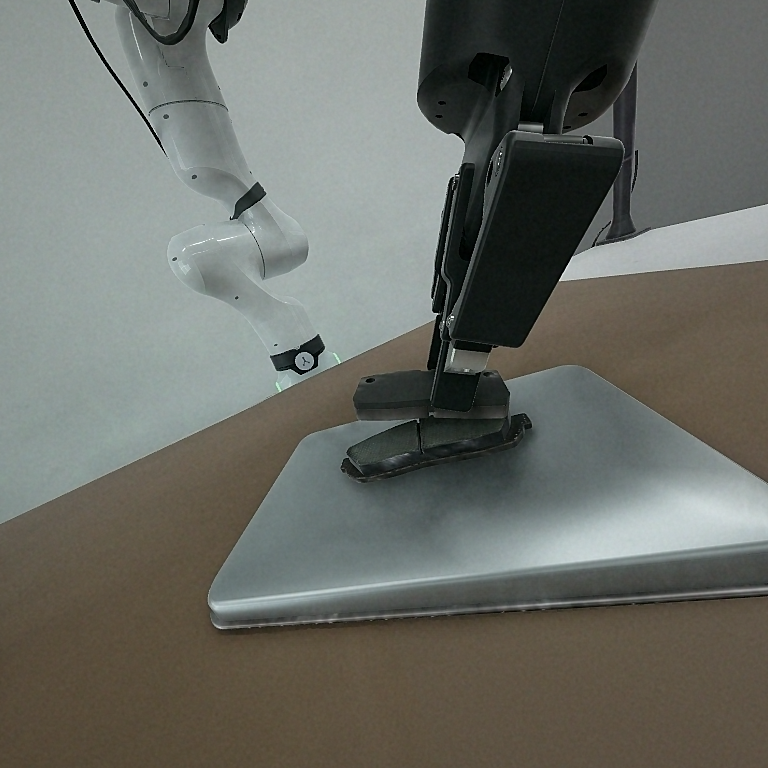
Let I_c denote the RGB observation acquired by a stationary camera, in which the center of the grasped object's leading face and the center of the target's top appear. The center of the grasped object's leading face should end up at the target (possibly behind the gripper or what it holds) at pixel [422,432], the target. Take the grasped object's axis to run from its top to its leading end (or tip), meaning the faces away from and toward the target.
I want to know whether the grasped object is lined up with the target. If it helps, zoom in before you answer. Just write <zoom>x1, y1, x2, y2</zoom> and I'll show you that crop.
<zoom>320, 290, 620, 590</zoom>
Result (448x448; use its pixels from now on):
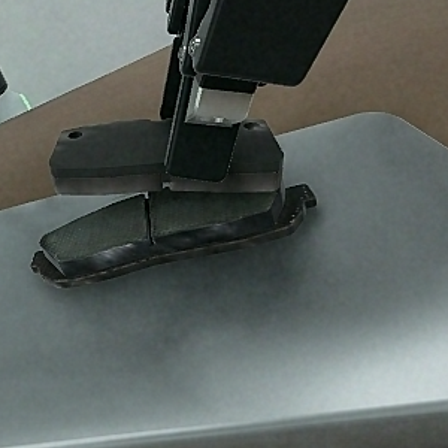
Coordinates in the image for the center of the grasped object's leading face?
(161, 176)
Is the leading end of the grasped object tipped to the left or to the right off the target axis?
Left
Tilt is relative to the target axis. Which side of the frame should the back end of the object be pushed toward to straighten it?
Left
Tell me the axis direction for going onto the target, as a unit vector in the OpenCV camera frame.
[0.35, 0.86, 0.36]
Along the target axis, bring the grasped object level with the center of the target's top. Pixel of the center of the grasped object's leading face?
(169, 198)
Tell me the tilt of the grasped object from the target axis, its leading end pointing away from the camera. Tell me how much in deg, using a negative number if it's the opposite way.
5.0
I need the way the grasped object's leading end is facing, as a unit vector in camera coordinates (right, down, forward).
[0.13, 0.88, 0.45]
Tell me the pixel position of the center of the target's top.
(153, 212)
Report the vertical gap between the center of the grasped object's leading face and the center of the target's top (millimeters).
11.5 mm
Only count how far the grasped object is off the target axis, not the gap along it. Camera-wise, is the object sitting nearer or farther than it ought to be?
farther
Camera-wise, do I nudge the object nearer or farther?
nearer
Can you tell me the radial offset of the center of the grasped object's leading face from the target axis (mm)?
9.8 mm
